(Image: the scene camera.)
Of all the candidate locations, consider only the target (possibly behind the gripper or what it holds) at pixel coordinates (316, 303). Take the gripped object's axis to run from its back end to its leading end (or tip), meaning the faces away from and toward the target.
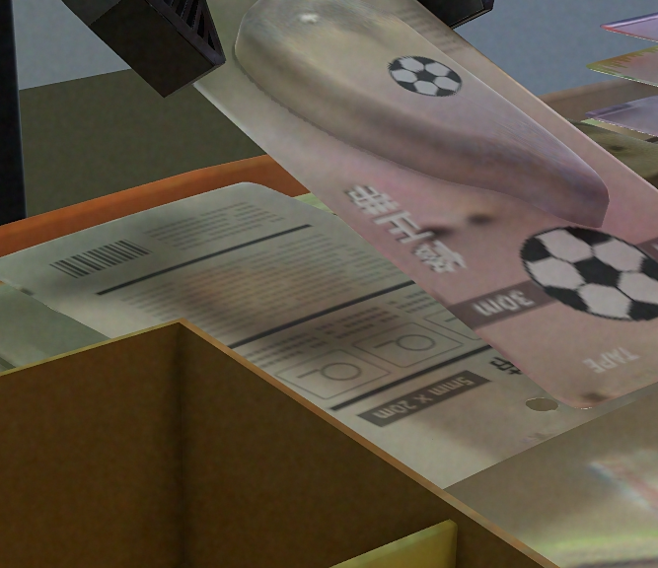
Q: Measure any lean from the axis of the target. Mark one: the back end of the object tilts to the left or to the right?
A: right
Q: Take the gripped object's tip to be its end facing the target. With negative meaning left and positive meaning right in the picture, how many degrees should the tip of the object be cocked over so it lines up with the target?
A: 11°
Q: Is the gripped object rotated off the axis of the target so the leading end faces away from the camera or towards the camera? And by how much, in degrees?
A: 15° away
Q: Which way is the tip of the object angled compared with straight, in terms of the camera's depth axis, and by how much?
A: Away from the camera, 15°
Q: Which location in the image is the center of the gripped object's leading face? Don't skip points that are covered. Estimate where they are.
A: [441, 152]
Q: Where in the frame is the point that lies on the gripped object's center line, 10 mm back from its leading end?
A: [452, 115]
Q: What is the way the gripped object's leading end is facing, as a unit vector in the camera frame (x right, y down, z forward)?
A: [-0.18, 0.77, 0.61]
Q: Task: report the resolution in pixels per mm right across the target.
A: 4.2
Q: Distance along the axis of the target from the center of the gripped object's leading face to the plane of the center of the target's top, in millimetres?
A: 38.0 mm
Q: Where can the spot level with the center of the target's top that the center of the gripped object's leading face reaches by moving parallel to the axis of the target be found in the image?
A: [434, 304]
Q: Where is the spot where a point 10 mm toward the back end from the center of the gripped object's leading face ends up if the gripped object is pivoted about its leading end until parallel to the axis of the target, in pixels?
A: [443, 109]
